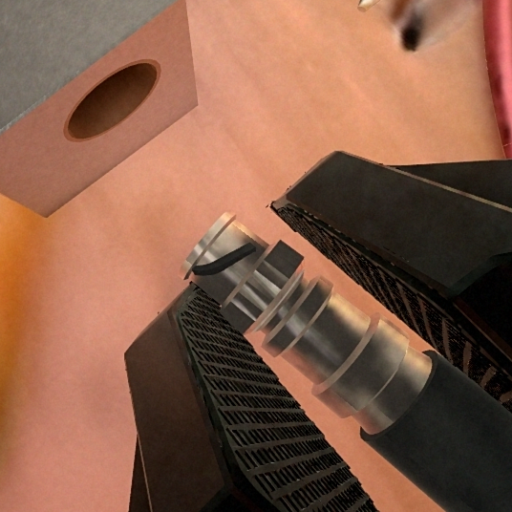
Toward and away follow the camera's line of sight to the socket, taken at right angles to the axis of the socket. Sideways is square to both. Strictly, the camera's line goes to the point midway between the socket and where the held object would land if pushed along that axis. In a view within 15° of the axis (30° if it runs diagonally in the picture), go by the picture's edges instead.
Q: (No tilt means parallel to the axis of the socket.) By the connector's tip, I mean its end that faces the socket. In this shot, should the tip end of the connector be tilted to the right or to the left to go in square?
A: It should be tilted to the right.

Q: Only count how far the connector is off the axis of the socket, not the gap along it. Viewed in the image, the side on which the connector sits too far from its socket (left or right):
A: Left

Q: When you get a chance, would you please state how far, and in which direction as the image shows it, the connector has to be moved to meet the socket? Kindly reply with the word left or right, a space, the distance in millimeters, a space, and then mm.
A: right 3 mm

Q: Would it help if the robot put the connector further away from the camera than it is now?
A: Yes

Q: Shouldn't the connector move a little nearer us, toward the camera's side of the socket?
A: No
